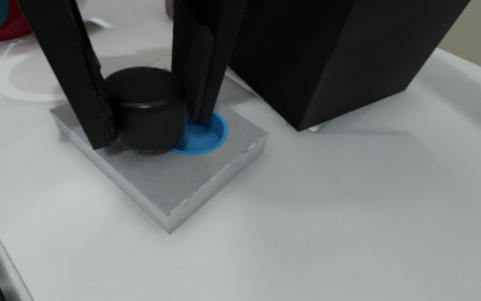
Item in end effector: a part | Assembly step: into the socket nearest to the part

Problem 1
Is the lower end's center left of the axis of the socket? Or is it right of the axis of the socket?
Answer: left
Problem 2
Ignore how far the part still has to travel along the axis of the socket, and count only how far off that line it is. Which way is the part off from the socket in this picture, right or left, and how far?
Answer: Left, 20 mm
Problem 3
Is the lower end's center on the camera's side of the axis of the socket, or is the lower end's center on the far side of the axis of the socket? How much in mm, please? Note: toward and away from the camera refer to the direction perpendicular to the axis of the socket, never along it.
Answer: 7 mm to the camera's side
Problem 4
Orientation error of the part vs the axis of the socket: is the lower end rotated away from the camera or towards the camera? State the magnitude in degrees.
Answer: 3° towards
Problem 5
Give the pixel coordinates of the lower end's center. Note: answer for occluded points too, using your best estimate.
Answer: (151, 127)
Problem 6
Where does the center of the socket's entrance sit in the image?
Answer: (190, 127)
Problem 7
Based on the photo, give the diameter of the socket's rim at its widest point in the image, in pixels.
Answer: 69
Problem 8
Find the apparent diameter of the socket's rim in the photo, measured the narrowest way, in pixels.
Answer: 45
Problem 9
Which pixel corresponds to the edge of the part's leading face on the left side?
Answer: (112, 128)
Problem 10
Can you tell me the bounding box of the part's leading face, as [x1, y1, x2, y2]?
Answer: [112, 106, 187, 151]
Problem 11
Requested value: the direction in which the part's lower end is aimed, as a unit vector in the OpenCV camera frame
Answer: [-0.14, 0.69, 0.71]
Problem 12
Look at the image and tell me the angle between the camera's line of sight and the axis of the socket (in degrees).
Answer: 48
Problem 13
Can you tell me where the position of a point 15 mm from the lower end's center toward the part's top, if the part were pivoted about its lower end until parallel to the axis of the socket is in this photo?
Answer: (147, 101)
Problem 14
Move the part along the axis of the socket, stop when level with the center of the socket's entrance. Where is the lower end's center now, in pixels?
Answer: (152, 138)
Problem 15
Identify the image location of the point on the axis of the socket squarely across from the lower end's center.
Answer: (191, 116)
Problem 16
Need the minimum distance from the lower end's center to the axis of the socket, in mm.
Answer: 21
